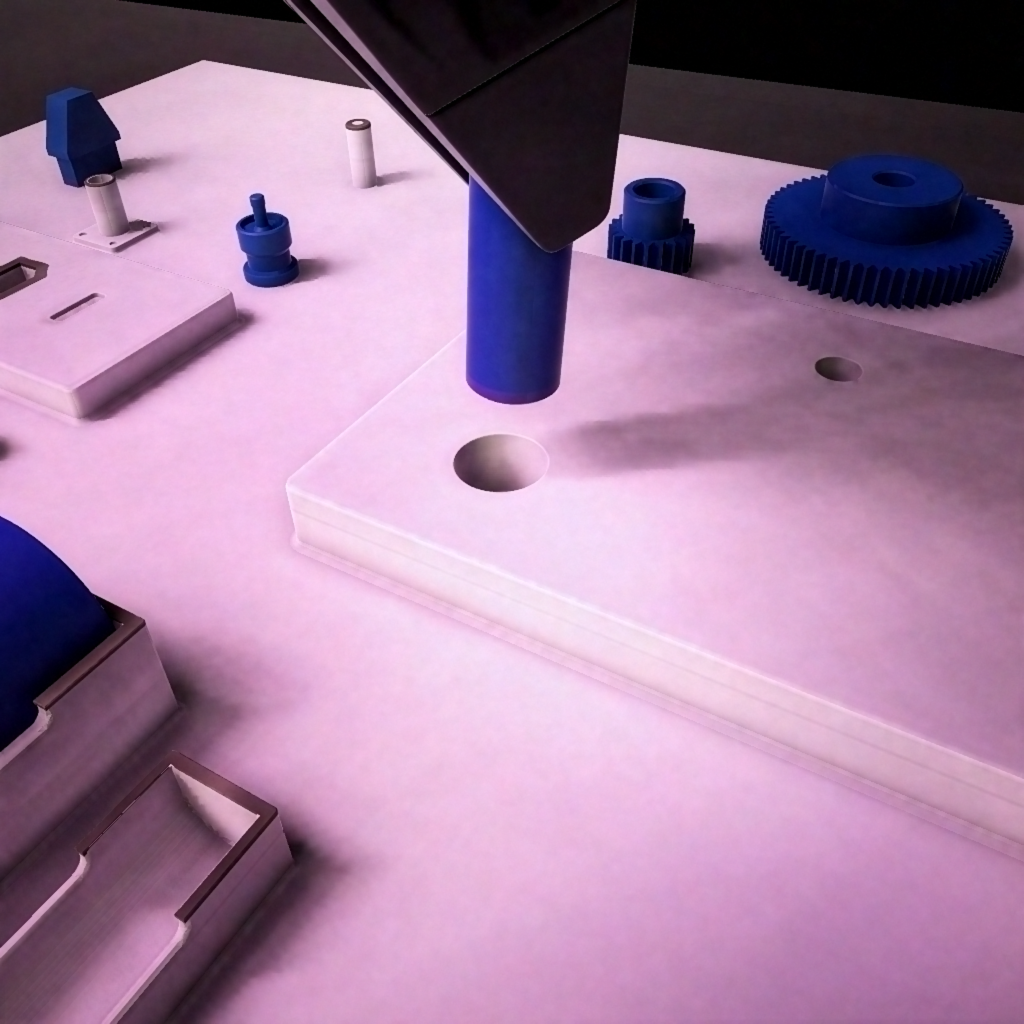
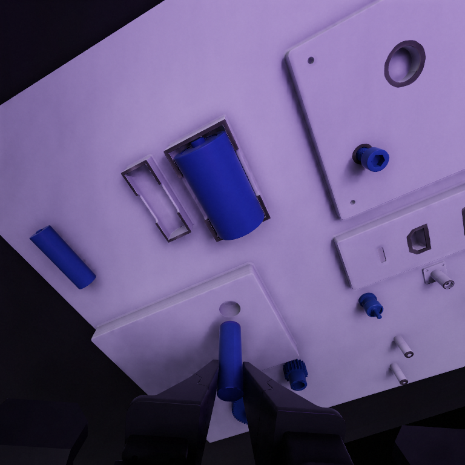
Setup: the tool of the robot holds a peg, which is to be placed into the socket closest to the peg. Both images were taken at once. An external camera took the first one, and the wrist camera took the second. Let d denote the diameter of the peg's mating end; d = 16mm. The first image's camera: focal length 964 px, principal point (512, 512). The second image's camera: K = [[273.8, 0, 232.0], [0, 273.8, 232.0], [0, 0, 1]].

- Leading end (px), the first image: (512, 380)
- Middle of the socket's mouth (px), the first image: (500, 461)
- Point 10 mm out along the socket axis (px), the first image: (499, 415)
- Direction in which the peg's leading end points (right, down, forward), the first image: [-0.05, 0.77, 0.64]
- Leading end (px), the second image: (230, 327)
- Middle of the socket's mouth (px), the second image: (229, 309)
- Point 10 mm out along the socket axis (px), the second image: (230, 318)
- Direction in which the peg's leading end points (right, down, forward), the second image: [-0.01, -0.52, 0.86]
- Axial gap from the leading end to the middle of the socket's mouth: 16 mm
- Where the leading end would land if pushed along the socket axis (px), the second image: (229, 312)
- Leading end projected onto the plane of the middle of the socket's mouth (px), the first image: (514, 456)
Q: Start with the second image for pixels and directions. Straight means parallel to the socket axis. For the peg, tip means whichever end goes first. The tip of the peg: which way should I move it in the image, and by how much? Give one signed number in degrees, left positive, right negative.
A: 2°
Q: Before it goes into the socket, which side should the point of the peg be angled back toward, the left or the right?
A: It should be angled back toward the left.
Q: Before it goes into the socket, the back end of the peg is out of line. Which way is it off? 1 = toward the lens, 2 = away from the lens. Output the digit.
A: 2
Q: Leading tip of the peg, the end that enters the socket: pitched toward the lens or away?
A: Toward the lens
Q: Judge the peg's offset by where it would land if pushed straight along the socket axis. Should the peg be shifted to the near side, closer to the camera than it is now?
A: Yes
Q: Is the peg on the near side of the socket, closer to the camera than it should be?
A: No
